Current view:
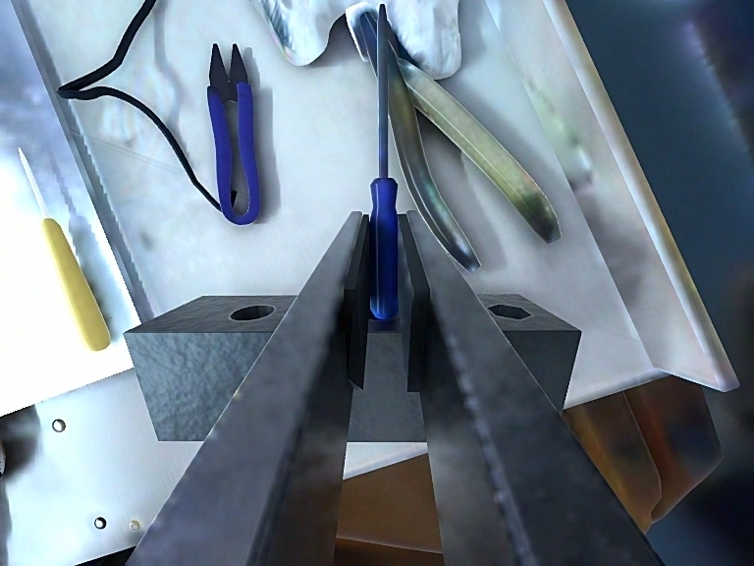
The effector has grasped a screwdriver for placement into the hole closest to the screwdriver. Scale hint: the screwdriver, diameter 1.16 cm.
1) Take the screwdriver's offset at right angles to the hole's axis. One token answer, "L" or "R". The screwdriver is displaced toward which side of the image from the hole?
R
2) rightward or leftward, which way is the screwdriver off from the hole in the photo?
rightward
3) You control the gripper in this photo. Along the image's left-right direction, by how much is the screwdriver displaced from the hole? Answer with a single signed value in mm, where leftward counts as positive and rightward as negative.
-2.1 mm
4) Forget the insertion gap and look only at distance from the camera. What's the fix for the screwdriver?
Move it away from the camera.
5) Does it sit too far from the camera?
No.
